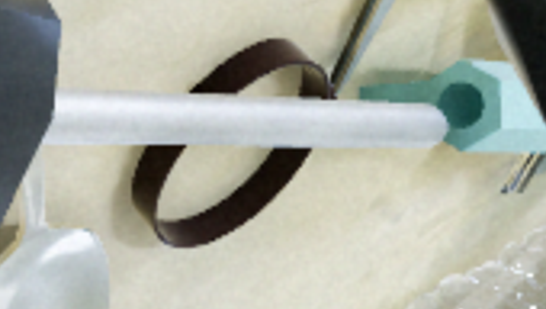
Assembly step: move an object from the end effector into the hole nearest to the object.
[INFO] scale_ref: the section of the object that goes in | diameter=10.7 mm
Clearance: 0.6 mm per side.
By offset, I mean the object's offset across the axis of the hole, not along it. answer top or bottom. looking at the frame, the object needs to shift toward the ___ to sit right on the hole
top
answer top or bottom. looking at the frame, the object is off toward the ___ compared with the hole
bottom
